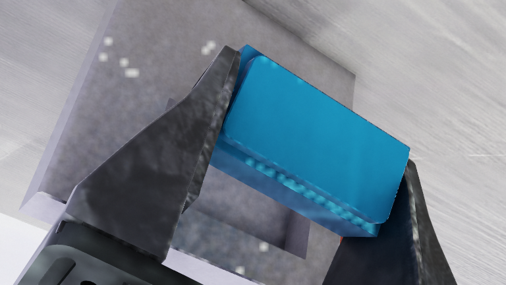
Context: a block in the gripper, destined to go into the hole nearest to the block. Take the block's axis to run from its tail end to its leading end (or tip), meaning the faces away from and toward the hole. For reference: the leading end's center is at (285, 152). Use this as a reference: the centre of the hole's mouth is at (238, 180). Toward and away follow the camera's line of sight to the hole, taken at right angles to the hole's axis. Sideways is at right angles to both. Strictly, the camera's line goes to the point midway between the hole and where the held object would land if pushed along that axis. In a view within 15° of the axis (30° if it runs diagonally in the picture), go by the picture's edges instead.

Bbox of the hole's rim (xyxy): [141, 97, 316, 260]
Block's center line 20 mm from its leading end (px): (316, 143)
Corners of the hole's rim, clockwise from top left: (169, 97), (316, 176), (305, 260), (141, 185)
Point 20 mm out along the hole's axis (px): (272, 161)
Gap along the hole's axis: 25 mm
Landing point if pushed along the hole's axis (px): (242, 176)
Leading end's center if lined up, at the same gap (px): (281, 156)
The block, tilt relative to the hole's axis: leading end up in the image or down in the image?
Up
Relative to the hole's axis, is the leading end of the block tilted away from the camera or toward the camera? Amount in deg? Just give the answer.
Away, 17°
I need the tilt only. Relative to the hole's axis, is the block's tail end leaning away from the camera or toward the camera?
Toward
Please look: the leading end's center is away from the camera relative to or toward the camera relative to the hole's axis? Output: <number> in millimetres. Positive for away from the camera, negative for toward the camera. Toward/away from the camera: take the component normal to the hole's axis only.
2
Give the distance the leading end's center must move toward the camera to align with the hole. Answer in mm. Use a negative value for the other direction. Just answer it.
2
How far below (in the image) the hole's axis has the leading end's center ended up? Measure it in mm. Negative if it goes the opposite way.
0
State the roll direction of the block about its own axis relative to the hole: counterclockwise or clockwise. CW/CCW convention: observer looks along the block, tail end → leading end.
Clockwise
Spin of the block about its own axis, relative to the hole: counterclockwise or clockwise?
Clockwise
